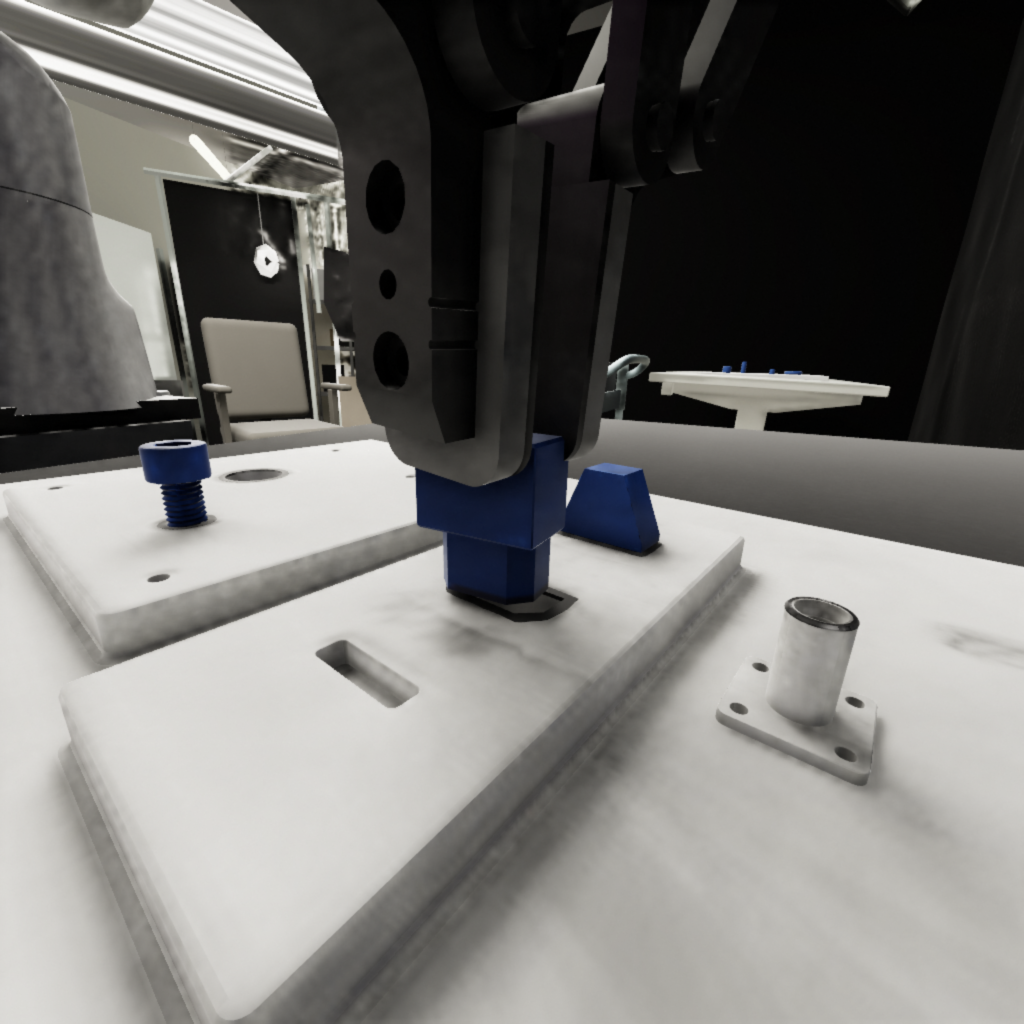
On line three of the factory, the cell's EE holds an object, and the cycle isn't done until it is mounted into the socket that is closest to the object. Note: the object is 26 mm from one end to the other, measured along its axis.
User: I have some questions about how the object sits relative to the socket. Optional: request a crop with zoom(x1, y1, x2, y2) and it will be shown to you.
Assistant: zoom(340, 450, 610, 720)
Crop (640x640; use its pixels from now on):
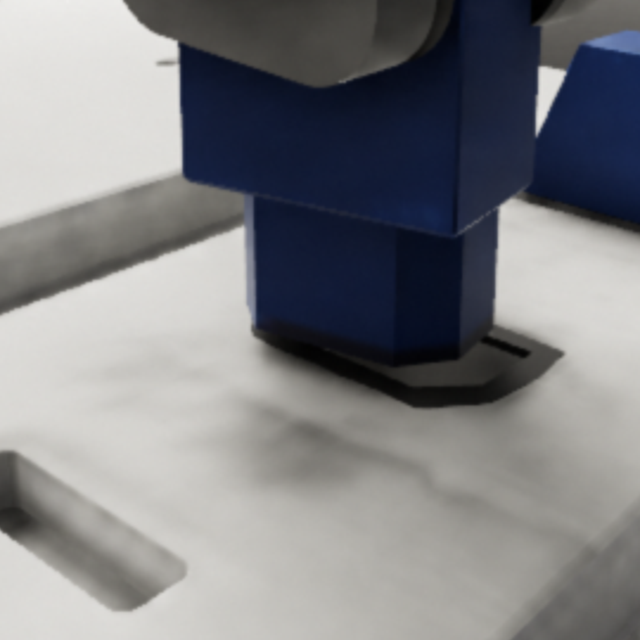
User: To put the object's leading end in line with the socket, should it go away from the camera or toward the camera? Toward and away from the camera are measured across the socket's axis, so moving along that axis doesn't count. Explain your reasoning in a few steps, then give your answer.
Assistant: Leading end at (356, 323), socket at (392, 336)
Gap along the axis ≈ 2.1 mm
Pushed straight in, it lands at (356, 349)
Its miss has a component of 13.6 px toward the camera
Scale that way ≈ 6.4 px/mm
Offset = 13.6 / 6.4 = 2.1 mm
Answer: away
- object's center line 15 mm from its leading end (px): (358, 119)
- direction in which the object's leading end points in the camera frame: [-0.02, 0.96, 0.29]
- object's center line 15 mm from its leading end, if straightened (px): (359, 120)
